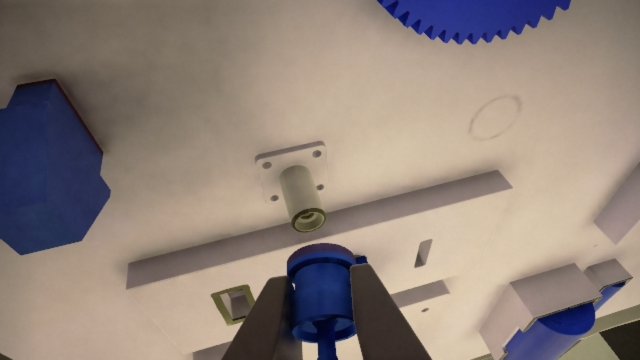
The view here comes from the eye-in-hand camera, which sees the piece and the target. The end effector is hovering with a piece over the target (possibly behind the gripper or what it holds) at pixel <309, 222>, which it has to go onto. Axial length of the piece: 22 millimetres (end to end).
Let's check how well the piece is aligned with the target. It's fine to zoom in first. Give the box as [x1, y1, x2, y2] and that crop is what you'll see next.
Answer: [210, 100, 470, 360]
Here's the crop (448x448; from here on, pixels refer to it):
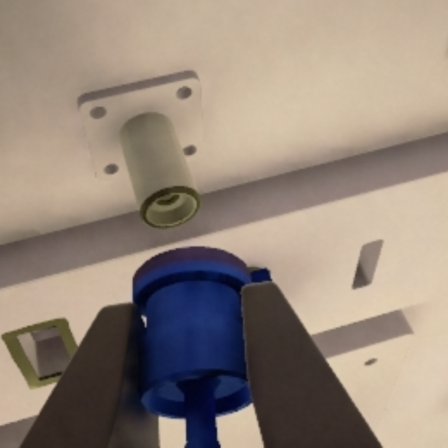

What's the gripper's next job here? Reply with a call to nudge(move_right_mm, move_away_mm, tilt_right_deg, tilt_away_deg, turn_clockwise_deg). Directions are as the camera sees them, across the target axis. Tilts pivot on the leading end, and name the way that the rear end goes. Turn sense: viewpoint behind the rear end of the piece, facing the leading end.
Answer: nudge(0.2, -0.5, 12, 0, 0)

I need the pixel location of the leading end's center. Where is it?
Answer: (191, 275)

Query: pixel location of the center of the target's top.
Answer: (171, 210)

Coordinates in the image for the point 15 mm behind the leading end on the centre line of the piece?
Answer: (199, 397)

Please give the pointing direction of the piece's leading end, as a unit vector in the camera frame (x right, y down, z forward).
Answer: [-0.06, -0.75, 0.66]

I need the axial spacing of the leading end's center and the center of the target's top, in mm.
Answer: 10.1 mm

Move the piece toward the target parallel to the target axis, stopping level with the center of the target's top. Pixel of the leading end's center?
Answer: (171, 212)
